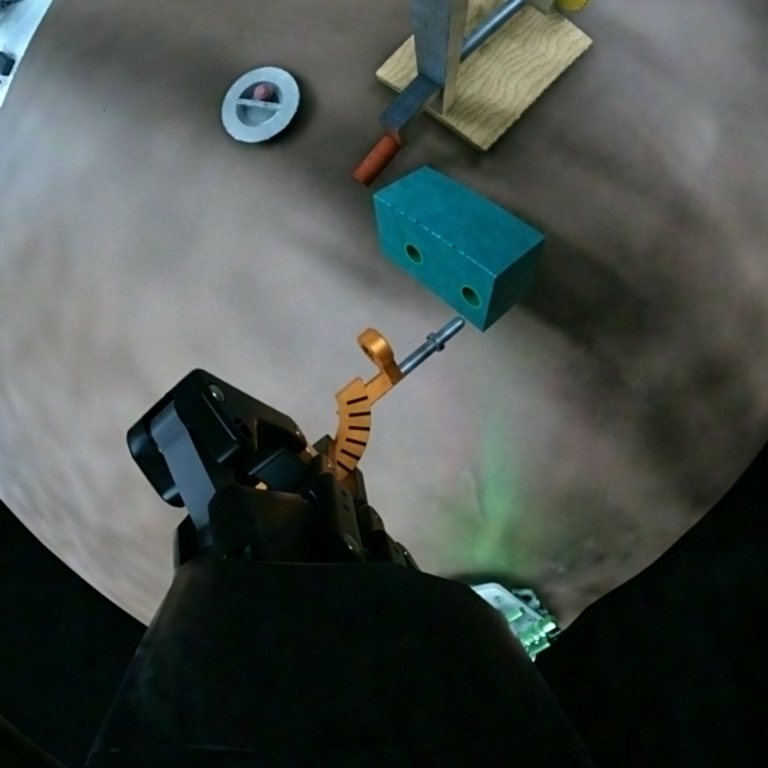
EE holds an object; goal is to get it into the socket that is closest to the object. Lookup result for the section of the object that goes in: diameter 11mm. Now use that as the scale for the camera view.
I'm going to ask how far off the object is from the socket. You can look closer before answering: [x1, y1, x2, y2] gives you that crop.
[410, 260, 520, 370]
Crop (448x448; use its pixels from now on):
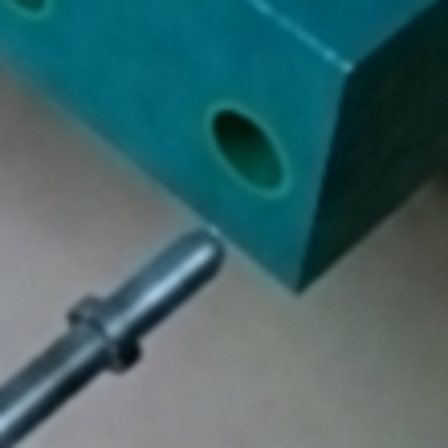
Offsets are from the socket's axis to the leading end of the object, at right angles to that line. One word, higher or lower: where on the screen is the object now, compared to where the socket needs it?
lower
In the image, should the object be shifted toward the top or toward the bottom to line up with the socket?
Toward the top
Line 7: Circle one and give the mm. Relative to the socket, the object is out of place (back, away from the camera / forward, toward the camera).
Forward, toward the camera, 3 mm
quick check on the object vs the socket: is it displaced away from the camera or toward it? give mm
toward the camera, 3 mm
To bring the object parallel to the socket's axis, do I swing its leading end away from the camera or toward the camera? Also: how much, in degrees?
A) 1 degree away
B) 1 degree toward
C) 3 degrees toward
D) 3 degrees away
D
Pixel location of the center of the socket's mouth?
(247, 150)
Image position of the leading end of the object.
(213, 243)
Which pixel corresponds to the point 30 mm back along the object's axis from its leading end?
(49, 381)
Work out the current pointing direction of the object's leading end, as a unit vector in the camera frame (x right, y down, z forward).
[0.76, -0.64, 0.15]
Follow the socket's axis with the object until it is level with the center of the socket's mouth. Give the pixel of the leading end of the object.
(286, 182)
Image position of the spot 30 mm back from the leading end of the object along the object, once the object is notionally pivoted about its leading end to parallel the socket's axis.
(51, 378)
